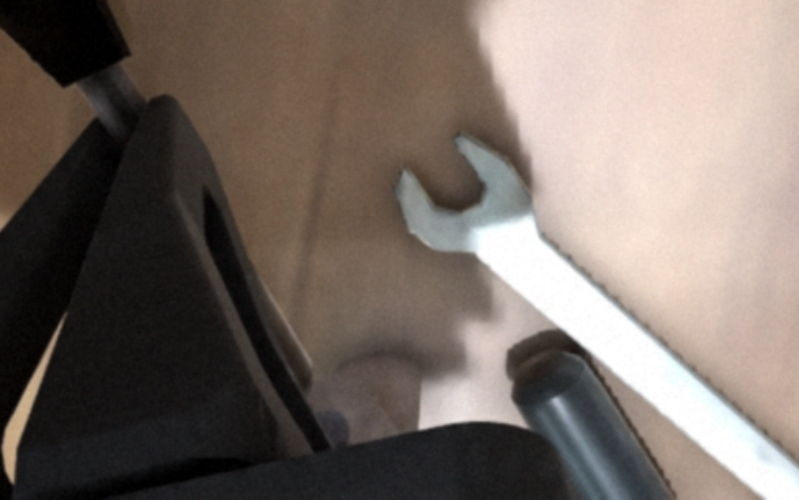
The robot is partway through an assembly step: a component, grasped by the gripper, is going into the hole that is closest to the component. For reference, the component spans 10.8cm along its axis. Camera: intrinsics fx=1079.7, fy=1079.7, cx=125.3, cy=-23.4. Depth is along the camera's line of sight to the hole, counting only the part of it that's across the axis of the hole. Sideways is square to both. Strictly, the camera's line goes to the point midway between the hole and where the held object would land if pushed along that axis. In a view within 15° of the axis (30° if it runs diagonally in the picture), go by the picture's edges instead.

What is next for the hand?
Move the component 1.6 mm left and 2.3 mm away from the camera. Then slide it straight in.
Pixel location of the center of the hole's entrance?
(326, 433)
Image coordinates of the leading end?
(305, 389)
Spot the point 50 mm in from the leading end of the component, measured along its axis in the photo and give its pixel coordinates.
(183, 207)
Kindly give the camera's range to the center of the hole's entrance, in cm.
21.8 cm
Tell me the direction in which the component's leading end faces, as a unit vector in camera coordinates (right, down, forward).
[0.45, 0.74, 0.50]
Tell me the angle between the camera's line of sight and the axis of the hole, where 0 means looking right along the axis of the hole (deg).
34 degrees
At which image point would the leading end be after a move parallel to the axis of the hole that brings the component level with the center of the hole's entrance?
(339, 436)
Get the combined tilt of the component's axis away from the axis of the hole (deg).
2 degrees
